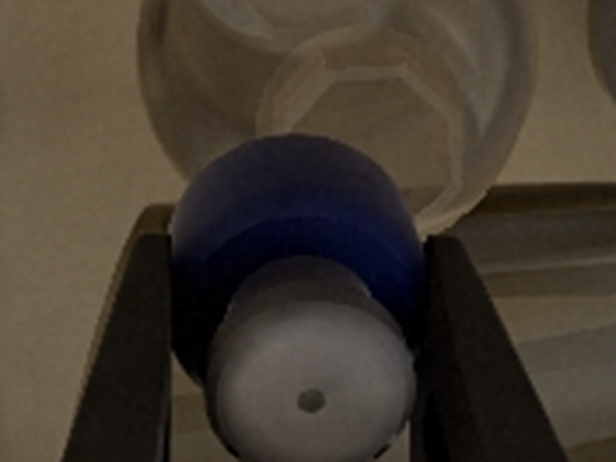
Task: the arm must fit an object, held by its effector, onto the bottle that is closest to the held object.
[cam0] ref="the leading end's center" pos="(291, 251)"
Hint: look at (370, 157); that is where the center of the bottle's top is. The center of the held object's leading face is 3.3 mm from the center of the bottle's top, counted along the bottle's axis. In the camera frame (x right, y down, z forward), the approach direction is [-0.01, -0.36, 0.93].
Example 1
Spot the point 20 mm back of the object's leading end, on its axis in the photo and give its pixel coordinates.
(303, 344)
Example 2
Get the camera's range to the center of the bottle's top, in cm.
14.5 cm
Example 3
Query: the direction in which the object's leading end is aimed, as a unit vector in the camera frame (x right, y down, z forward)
[-0.04, -0.44, 0.90]
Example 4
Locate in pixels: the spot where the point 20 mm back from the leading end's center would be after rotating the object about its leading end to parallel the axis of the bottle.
(298, 326)
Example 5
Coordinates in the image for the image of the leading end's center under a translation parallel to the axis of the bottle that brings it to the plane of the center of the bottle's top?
(290, 240)
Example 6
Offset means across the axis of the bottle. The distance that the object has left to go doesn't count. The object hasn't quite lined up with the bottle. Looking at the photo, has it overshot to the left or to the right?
It has overshot to the left.
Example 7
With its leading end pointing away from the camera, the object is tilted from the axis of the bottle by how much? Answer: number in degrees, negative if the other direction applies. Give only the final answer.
-5.3
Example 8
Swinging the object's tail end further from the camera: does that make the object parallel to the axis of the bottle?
no
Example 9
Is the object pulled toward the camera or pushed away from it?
pushed
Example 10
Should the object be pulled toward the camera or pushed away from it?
pulled
